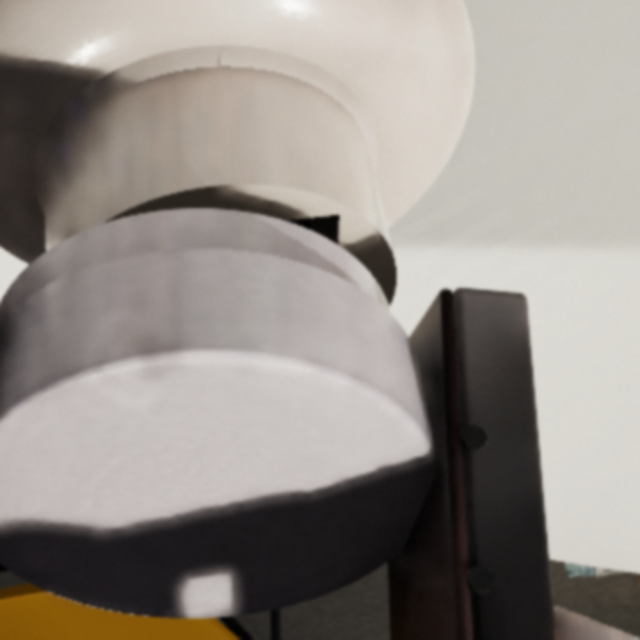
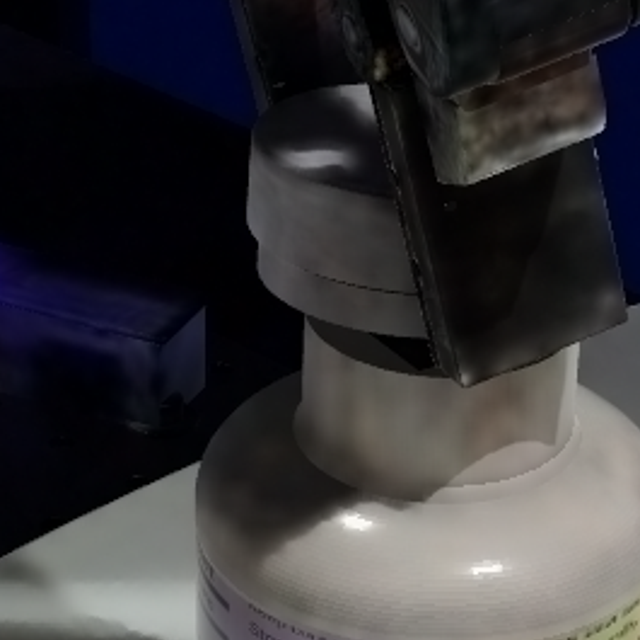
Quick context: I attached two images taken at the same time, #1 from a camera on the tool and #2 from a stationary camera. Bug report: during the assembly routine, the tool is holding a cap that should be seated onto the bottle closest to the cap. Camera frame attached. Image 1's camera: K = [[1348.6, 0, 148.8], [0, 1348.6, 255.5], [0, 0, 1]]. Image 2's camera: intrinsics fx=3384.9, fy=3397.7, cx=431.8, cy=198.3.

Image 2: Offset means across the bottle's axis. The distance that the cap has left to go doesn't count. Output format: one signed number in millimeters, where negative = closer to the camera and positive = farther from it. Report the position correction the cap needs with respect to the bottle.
-2
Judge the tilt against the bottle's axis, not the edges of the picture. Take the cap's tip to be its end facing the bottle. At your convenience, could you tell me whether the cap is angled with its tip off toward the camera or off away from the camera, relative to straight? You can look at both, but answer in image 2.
Toward
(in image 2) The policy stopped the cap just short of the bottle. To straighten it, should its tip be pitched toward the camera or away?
Its tip should be pitched away from the camera.
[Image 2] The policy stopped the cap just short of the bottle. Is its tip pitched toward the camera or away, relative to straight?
Its tip is pitched toward the camera.
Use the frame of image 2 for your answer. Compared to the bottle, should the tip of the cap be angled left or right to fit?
Right.
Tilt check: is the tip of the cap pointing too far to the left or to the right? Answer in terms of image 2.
left
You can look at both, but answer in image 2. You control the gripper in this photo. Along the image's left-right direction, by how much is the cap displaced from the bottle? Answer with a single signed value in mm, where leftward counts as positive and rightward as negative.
+3 mm
